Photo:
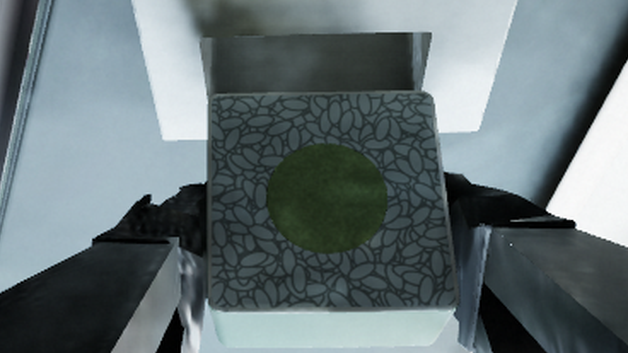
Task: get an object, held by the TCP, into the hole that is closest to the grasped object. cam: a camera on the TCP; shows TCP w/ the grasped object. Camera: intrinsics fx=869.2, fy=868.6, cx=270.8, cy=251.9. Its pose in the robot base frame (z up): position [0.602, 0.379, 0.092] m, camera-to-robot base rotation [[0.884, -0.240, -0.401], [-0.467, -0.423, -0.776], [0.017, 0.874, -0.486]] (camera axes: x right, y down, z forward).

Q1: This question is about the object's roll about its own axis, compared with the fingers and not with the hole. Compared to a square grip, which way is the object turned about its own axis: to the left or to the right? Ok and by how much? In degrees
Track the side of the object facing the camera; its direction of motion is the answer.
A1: 0°
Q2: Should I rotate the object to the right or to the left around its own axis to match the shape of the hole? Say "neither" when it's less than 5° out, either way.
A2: neither
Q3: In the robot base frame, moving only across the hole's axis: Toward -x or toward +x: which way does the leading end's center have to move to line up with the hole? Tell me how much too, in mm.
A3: +x, 0.5 mm
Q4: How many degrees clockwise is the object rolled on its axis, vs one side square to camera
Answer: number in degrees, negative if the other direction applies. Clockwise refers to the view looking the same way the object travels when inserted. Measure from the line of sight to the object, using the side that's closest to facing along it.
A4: 3
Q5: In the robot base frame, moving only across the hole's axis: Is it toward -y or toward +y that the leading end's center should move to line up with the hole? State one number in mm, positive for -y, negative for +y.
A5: -1.7
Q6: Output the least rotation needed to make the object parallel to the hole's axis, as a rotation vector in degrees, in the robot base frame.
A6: [-8, 4, 0]
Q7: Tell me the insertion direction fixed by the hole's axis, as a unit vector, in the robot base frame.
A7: [0.00, 0.00, -1.00]
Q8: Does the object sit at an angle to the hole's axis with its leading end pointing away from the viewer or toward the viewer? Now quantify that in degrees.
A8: Toward, 9°
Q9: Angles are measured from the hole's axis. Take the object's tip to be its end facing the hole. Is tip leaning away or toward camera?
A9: toward
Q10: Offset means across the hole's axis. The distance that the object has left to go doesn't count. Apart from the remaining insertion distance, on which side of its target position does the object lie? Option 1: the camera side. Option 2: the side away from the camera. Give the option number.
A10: 2
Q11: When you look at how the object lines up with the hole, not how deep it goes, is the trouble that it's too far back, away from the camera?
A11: Yes
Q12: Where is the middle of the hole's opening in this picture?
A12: (314, 79)
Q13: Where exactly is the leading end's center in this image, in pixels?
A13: (318, 120)
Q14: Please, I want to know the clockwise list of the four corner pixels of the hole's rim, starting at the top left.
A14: (198, 37), (433, 30), (416, 116), (210, 122)
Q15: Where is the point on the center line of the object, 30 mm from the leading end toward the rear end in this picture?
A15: (323, 286)
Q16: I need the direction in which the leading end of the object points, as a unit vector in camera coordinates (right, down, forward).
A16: [-0.01, -0.94, 0.34]
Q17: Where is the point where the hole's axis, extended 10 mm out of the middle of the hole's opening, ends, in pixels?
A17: (316, 125)
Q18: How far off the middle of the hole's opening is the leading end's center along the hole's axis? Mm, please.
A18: 7.6 mm
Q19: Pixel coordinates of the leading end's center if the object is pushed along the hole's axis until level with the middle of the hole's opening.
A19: (316, 86)
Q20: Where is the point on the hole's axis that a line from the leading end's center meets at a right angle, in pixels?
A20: (316, 114)
